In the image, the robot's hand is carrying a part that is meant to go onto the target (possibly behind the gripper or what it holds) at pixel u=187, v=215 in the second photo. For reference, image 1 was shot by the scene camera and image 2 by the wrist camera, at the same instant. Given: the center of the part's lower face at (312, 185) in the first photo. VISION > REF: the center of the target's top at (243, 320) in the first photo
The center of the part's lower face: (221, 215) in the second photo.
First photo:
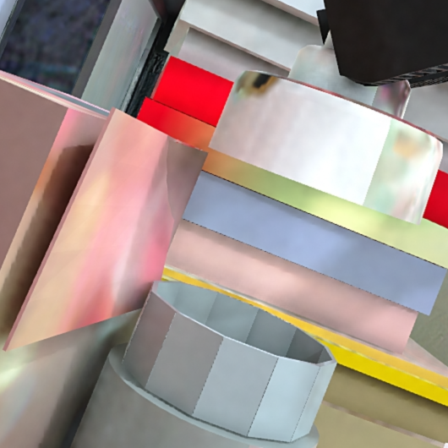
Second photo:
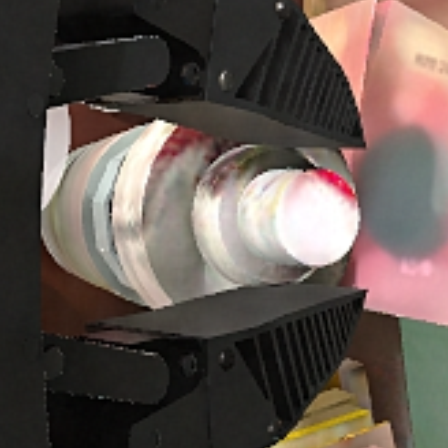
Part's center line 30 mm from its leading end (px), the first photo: (350, 83)
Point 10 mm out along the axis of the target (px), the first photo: (257, 286)
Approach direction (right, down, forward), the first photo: [-0.38, 0.92, -0.04]
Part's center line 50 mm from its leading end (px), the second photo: (307, 217)
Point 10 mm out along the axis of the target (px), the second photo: (197, 216)
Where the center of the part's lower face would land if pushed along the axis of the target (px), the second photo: (177, 213)
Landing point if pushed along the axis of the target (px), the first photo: (255, 325)

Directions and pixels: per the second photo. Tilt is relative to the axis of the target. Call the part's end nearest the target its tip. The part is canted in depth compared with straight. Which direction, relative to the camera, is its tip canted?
Toward the camera

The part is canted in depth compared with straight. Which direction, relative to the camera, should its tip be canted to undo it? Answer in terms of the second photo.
Away from the camera

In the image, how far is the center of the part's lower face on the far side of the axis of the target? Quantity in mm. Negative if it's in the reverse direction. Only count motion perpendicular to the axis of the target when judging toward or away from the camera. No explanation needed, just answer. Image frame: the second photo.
-3.6

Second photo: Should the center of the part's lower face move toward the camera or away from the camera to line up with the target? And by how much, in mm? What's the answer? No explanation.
Away, 3.6 mm
